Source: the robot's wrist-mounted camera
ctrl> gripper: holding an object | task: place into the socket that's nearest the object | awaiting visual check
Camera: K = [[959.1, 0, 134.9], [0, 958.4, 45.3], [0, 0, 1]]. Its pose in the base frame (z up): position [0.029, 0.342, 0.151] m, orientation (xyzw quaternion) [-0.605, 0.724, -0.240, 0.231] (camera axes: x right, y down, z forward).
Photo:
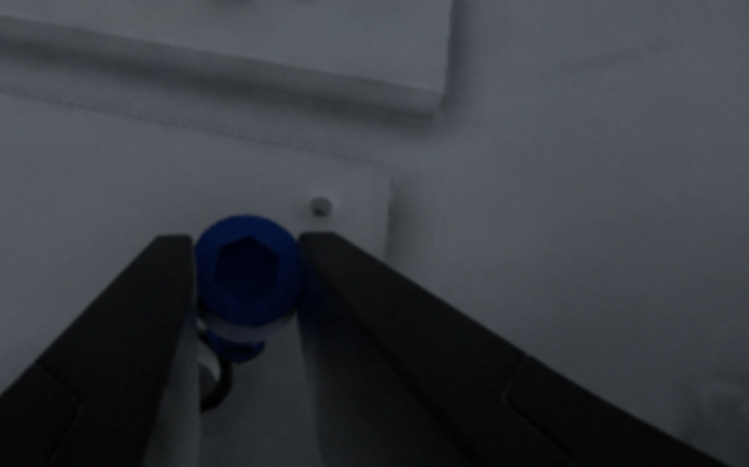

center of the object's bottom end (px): (236, 333)
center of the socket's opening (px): (185, 368)
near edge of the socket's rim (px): (183, 403)
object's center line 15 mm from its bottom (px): (241, 301)
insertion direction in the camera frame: [0.04, 0.63, 0.78]
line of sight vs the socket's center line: 20°
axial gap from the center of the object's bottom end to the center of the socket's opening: 6.9 mm
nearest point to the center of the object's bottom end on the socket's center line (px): (185, 349)
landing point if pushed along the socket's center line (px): (234, 352)

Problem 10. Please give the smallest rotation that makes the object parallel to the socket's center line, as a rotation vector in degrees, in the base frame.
[2, 8, 0]

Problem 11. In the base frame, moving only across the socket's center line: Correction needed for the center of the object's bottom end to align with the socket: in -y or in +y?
+y

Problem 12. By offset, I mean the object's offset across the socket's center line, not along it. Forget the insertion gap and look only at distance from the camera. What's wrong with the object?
Too far from the camera.

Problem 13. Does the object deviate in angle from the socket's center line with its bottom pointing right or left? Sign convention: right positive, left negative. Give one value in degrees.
-1

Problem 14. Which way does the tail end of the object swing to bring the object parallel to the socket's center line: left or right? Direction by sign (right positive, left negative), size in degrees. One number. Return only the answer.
-1

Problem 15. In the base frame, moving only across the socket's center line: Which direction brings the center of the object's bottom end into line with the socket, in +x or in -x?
-x

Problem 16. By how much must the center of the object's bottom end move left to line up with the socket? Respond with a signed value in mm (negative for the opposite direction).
6.5

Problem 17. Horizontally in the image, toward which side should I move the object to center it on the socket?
The left.

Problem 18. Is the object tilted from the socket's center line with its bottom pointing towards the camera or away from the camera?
away

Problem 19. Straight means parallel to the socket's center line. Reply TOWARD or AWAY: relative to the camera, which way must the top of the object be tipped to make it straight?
AWAY

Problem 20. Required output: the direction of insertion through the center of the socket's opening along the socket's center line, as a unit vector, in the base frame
[0.00, 0.00, -1.00]
